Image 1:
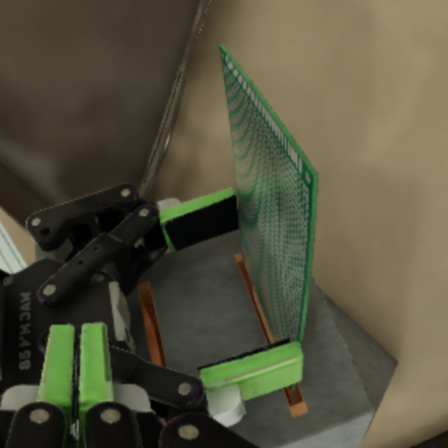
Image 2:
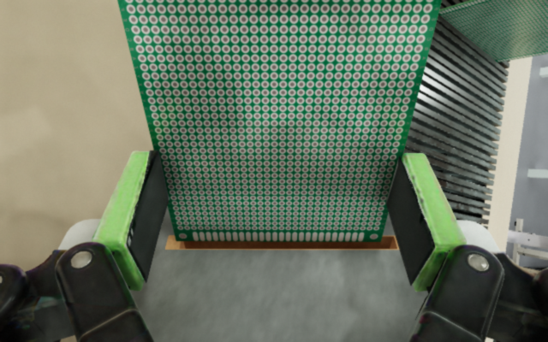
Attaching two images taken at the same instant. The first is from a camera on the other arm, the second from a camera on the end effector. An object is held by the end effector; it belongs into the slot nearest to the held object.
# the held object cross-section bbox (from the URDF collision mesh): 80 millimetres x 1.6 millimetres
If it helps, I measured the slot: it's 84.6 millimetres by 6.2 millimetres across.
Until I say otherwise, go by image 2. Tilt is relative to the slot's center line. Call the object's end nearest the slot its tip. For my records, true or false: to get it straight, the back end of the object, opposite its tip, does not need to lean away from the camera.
True
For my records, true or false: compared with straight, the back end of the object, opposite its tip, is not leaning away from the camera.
False
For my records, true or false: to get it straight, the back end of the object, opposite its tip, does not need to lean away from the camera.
True
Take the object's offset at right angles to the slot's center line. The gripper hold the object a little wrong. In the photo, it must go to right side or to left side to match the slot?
Right side
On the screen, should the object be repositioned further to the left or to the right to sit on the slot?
It should be repositioned further to the right.
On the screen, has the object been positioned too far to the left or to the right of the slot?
It has been positioned too far to the left.
